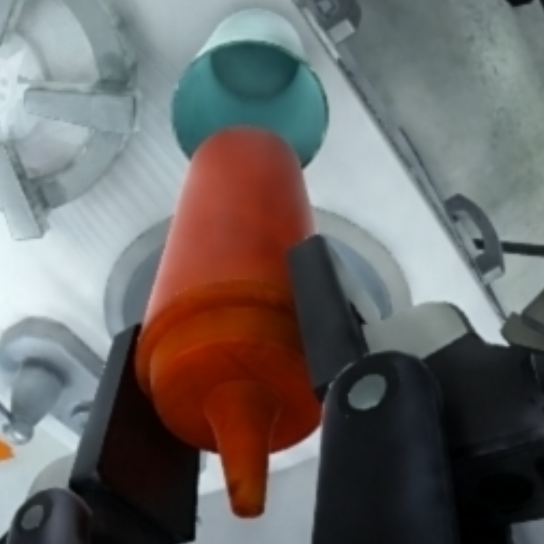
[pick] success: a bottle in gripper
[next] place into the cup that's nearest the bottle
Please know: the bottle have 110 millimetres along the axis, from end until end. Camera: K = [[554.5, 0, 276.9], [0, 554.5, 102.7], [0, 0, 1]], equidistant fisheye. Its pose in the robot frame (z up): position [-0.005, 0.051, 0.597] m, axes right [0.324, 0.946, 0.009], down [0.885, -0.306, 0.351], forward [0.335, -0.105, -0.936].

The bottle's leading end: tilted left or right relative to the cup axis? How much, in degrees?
left, 1°
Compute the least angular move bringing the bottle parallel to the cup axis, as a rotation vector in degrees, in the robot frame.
[4, 5, 0]
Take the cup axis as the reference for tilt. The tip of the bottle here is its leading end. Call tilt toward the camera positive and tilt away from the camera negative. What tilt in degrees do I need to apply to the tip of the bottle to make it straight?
+6°
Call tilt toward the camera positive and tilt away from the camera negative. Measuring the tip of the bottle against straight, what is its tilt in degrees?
-6°
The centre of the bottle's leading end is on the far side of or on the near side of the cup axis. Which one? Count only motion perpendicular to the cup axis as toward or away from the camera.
far side
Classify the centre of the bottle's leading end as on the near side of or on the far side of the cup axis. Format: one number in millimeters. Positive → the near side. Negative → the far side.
-17.0
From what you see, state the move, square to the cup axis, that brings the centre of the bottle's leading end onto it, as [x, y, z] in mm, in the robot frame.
[-15.7, 6.7, 0.0]
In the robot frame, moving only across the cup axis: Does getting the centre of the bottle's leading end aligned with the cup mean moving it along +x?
no
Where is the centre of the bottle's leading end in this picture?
(245, 179)
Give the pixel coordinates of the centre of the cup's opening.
(249, 118)
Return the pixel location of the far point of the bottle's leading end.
(240, 230)
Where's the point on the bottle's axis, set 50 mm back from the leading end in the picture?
(243, 267)
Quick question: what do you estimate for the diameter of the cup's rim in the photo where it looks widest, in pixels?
151 px
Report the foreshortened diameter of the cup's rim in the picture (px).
140 px
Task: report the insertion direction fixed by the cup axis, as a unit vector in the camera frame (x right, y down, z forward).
[-0.01, -0.35, 0.94]
